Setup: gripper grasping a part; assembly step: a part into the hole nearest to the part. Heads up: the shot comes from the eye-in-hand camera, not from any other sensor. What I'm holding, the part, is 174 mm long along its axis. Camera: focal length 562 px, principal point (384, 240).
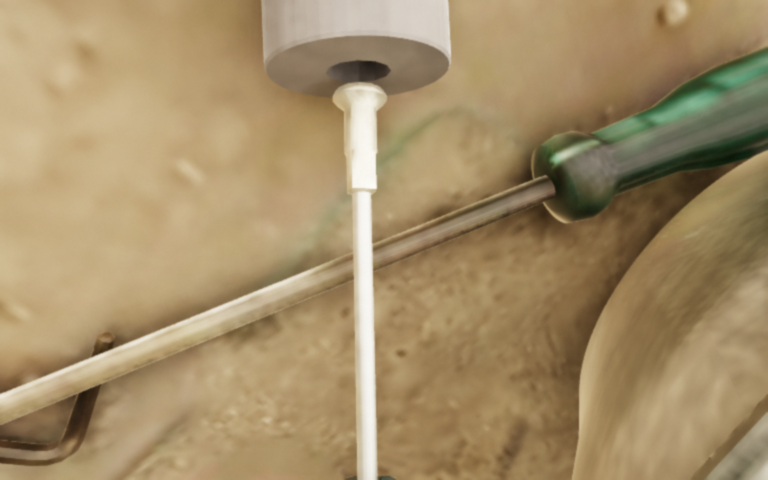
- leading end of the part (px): (359, 87)
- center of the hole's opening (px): (358, 71)
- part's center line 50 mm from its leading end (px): (365, 387)
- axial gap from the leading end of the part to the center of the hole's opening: 1 mm
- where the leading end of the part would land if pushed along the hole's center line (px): (359, 80)
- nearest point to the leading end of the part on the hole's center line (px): (358, 80)
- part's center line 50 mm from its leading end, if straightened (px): (373, 381)

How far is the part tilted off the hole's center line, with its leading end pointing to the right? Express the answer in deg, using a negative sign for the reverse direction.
1.4

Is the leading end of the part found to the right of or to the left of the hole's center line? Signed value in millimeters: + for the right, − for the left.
0

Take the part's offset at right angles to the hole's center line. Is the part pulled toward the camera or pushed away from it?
pushed

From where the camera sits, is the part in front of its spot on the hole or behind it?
behind

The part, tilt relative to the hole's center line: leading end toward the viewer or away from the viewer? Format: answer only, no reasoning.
away

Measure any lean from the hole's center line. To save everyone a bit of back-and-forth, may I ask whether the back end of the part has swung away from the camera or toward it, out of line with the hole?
Toward
